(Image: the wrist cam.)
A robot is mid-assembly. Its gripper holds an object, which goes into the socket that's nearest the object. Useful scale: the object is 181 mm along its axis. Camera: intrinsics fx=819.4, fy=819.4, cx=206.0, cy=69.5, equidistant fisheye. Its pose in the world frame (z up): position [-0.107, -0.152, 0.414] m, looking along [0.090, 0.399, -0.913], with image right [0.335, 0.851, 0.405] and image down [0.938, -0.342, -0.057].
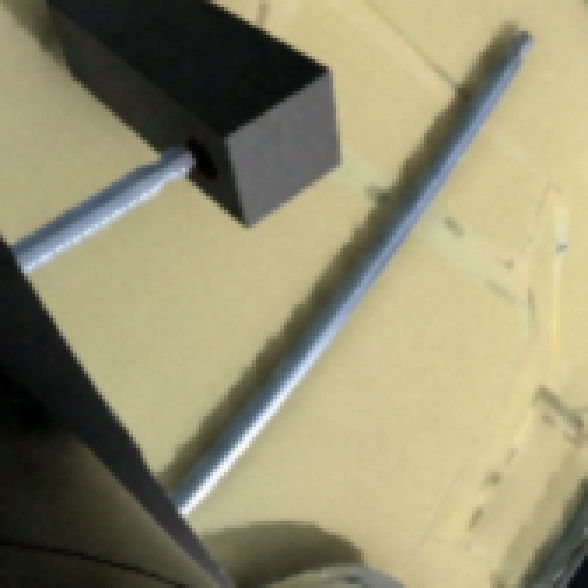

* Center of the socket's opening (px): (201,158)
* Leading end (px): (188,155)
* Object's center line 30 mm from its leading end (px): (73,227)
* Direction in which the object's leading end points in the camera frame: [0.79, -0.47, 0.39]
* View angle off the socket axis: 71 deg
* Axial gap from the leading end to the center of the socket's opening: 3 mm
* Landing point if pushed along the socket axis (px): (199,148)
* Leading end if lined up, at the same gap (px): (190,165)

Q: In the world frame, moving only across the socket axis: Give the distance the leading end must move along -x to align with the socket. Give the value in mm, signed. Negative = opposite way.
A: -3

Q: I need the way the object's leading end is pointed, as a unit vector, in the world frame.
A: [-0.14, 0.99, 0.00]

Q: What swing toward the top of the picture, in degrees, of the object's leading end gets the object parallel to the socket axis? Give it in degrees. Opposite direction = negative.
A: 0

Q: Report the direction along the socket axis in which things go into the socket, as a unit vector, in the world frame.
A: [-0.14, 0.99, 0.00]

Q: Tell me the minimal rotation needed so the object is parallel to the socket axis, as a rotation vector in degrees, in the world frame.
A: [0, 0, 0]

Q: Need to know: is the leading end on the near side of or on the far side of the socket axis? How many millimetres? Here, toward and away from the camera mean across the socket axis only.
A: Unclear from this view: probably between 10 mm to the near side and 1 mm to the far side. A closer look or another angle would help.

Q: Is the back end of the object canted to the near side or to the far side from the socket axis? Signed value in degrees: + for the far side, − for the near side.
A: 0
